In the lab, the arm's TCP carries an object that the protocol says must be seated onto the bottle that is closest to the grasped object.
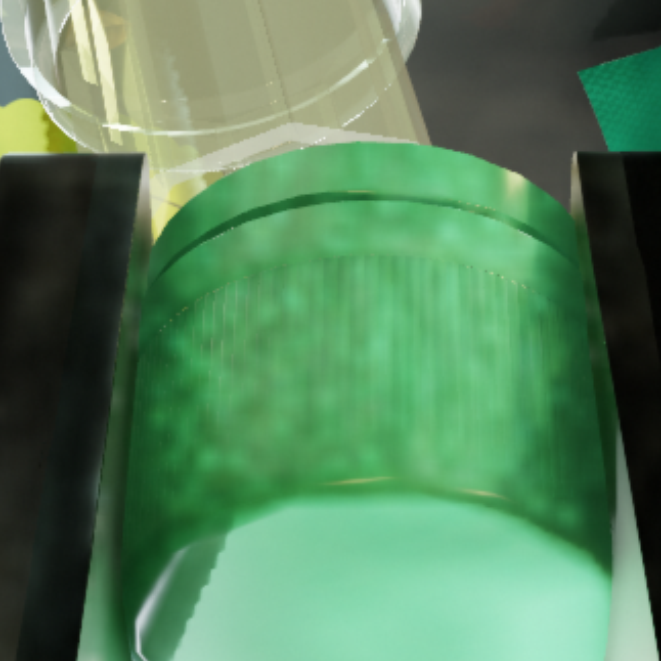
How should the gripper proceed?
Swing the object's back end 12 deg right and 6 deg farther from the camera, pivoting on its leading end. Move the object 4.1 mm left. Then guide it straight on.

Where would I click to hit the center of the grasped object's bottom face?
(371, 294)

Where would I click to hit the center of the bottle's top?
(279, 240)

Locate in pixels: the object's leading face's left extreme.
(147, 318)

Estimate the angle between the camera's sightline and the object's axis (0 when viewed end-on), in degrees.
52

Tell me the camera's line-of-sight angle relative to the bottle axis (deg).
54

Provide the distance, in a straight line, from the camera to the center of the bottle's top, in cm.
11.8 cm

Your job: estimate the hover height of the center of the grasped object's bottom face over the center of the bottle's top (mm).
5.9

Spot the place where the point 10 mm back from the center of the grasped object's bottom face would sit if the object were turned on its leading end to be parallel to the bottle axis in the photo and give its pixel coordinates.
(417, 457)

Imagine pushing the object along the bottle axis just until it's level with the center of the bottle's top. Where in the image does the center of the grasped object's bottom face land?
(347, 207)

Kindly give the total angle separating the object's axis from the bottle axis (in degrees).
14
